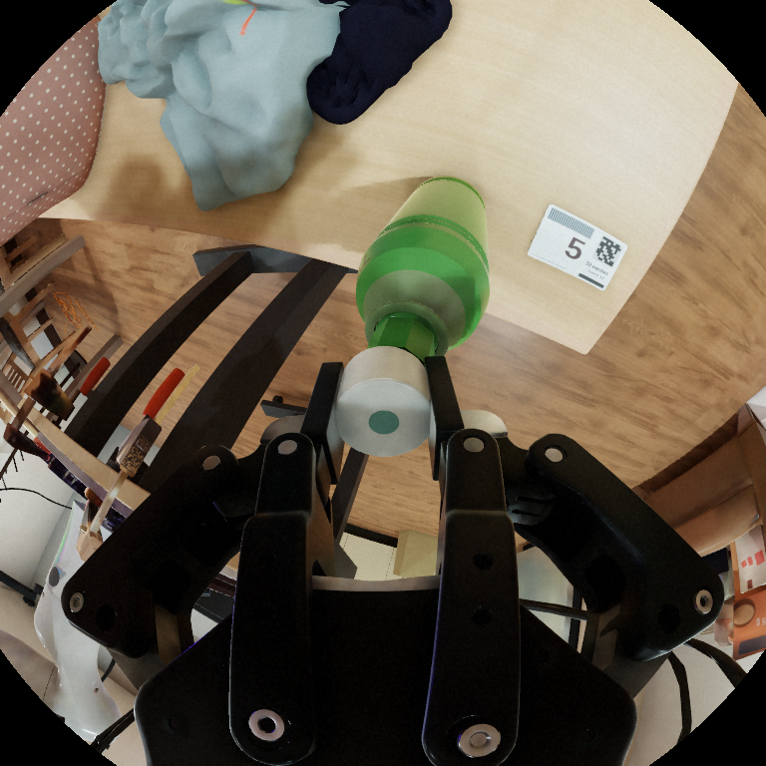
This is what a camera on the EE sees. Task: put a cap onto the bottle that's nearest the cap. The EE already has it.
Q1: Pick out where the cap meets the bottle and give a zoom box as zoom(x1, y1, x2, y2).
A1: zoom(310, 300, 470, 460)
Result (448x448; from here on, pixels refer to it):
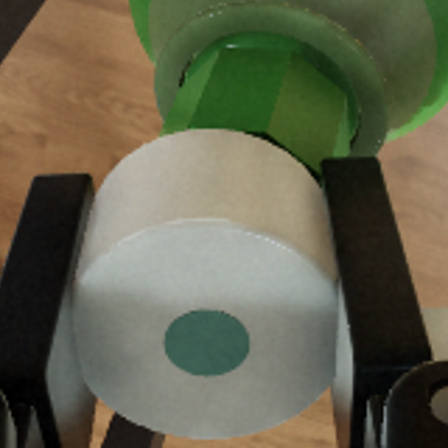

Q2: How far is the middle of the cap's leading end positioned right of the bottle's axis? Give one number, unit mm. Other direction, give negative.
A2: -1.9

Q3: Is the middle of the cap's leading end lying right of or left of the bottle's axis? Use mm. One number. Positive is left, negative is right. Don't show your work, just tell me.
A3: 1.9

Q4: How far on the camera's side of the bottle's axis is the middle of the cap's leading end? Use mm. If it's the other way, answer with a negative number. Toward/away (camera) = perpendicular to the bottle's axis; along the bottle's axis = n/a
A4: -2.1

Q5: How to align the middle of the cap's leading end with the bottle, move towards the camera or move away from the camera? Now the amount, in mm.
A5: Towards, 2.1 mm

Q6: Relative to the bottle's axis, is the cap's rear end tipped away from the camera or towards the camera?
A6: Towards

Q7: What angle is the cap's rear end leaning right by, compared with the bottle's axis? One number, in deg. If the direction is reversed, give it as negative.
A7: 10

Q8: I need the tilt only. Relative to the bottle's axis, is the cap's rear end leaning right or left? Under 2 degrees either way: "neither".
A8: Right

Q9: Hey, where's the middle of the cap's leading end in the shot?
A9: (210, 235)

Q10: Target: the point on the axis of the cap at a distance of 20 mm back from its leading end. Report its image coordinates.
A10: (206, 340)

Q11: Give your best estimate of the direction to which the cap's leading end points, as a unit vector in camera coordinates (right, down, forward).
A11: [0.02, -0.54, 0.84]

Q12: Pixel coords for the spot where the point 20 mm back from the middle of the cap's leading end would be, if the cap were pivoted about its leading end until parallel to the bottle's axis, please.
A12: (164, 367)

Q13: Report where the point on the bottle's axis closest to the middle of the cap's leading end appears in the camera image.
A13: (228, 230)

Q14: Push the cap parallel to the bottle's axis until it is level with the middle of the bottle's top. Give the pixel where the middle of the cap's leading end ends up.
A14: (220, 207)
